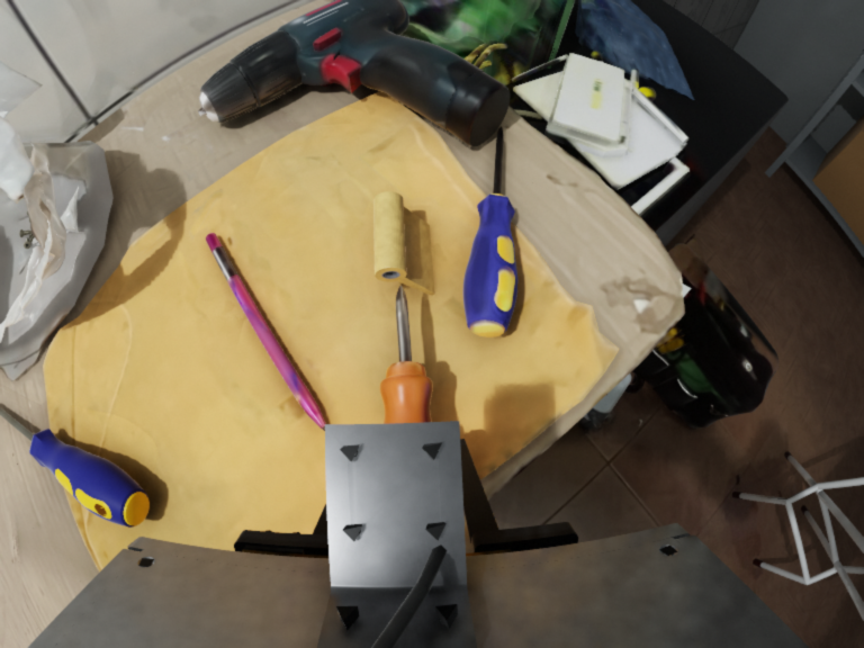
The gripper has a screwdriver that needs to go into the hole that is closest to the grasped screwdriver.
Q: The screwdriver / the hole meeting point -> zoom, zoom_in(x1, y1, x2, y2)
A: zoom_in(340, 230, 460, 350)
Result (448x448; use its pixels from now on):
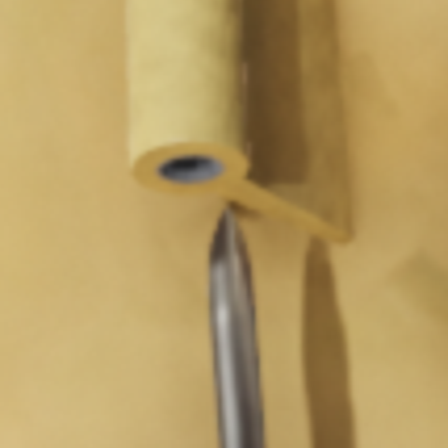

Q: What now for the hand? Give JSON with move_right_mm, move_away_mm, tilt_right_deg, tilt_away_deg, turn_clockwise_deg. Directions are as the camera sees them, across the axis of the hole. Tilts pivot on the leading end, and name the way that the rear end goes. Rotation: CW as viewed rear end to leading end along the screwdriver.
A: {"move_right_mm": -4.7, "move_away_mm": -0.2, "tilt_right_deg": 0, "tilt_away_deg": 0, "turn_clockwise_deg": 0}

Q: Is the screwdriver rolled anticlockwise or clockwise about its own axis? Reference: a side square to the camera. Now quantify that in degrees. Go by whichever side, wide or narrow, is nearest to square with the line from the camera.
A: Hard to tell from this view: somewhere between 2.0° clockwise and 41.0° anticlockwise. A closer look or another angle would help.

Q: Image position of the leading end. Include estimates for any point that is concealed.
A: [228, 209]

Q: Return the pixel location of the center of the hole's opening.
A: [190, 169]

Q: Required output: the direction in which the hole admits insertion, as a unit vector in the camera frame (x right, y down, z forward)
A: [-0.07, -0.94, 0.34]

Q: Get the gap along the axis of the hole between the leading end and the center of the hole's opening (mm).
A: 5.9 mm

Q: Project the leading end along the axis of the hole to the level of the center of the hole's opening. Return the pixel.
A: [226, 168]

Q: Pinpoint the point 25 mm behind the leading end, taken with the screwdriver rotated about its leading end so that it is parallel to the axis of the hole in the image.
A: [237, 393]

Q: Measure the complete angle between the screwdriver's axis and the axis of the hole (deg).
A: 0.6°
